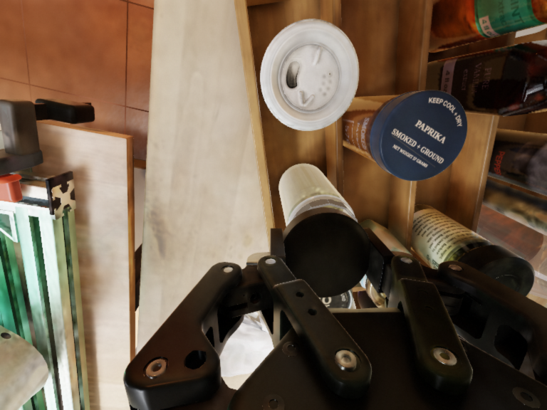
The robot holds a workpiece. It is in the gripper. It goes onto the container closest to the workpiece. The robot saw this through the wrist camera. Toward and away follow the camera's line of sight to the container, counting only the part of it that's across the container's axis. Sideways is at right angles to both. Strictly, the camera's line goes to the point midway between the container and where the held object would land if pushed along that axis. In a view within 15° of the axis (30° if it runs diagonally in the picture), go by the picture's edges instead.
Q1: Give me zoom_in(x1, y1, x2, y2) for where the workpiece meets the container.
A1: zoom_in(250, 180, 420, 350)
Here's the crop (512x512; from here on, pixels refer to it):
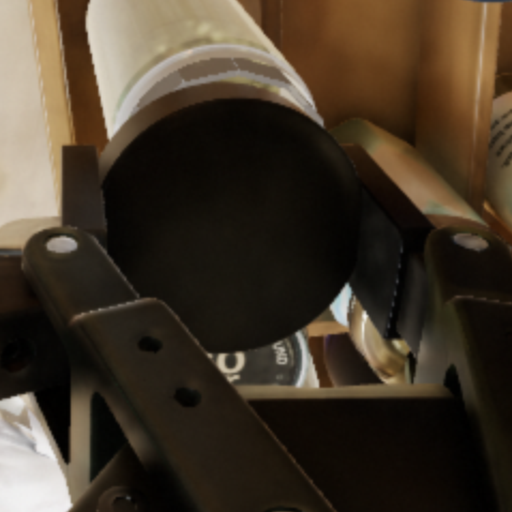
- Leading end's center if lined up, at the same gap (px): [244, 203]
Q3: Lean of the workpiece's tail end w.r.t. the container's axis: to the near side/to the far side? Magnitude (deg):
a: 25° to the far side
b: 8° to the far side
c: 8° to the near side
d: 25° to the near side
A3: c
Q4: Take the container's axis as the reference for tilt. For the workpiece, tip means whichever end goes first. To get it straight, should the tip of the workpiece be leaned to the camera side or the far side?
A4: Lean it 8° to the camera side.
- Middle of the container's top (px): [226, 165]
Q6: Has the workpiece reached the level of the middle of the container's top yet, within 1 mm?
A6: No
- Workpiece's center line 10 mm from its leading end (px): [226, 226]
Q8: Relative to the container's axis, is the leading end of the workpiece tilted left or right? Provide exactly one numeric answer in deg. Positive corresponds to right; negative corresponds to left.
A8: -3
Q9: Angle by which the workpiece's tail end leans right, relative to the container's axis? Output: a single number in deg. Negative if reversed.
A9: 3
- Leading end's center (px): [215, 205]
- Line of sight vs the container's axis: 32°
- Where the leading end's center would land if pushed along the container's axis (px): [199, 167]
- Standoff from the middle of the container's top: 15.6 mm
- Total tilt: 9°
